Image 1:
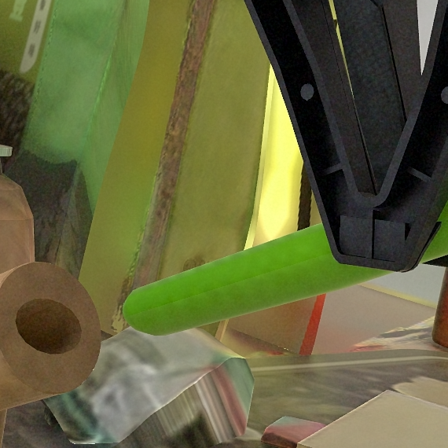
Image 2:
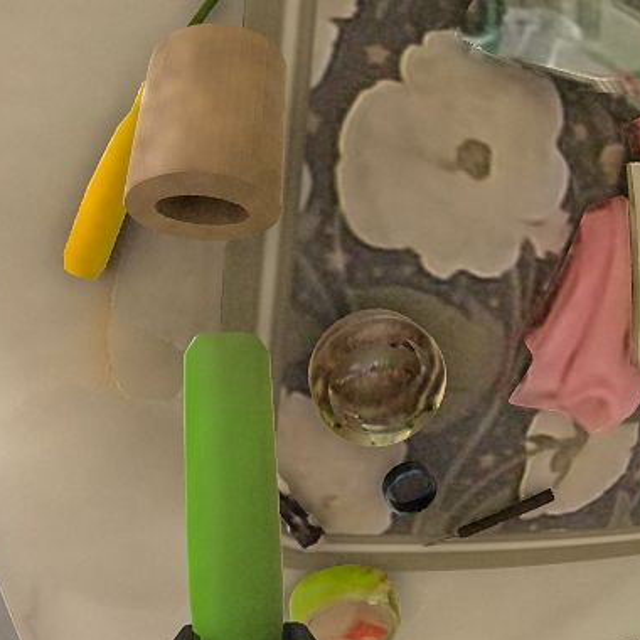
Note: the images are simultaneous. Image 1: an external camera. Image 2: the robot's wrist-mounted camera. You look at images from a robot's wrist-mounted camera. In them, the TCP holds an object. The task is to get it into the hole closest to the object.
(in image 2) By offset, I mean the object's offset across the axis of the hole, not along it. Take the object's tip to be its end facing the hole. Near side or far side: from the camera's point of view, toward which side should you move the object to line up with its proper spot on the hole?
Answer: Near side
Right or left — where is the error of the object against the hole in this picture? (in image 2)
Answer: Right
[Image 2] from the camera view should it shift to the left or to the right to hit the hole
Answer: to the left
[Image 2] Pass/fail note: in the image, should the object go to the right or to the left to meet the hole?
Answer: To the left
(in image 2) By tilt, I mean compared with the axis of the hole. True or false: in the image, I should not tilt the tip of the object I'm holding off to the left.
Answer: True
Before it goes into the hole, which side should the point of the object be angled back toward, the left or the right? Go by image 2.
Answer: It should be angled back toward the right.
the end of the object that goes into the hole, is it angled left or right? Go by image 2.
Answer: left
